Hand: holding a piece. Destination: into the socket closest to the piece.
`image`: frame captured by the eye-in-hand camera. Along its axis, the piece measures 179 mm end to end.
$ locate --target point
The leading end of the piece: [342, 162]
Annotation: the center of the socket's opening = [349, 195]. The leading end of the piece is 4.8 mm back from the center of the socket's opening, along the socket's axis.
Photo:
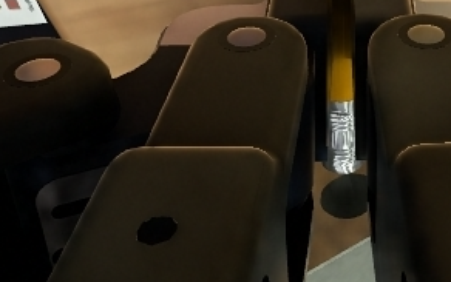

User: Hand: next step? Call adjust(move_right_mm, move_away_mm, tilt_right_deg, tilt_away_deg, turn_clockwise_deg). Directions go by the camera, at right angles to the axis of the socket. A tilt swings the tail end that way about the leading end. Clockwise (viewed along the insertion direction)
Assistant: adjust(-0.4, -3.8, -11, -6, 0)
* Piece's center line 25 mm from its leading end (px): [340, 41]
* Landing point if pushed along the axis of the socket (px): [347, 179]
